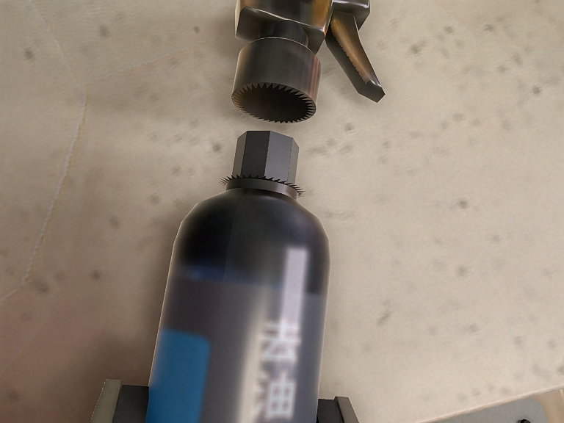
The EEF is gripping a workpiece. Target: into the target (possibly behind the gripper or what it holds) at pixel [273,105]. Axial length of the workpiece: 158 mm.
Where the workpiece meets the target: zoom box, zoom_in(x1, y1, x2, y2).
zoom_in(90, 0, 440, 350)
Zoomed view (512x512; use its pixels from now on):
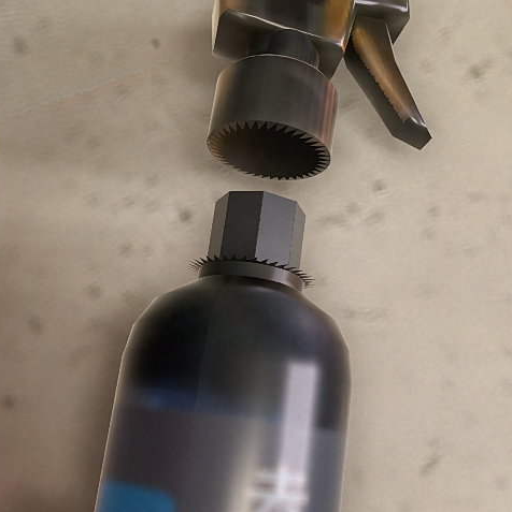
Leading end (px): [261, 208]
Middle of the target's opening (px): [268, 154]
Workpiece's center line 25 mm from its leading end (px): [246, 313]
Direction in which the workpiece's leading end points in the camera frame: [0.12, -0.97, 0.21]
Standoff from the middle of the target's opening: 14.5 mm
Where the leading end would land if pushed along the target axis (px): [269, 151]
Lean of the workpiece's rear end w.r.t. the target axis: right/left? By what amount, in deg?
1° right
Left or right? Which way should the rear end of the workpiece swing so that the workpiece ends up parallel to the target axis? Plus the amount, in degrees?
1° left
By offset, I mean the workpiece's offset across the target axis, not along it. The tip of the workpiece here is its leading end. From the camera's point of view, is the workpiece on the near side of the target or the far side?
The near side.
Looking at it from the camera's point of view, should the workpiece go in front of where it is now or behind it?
behind
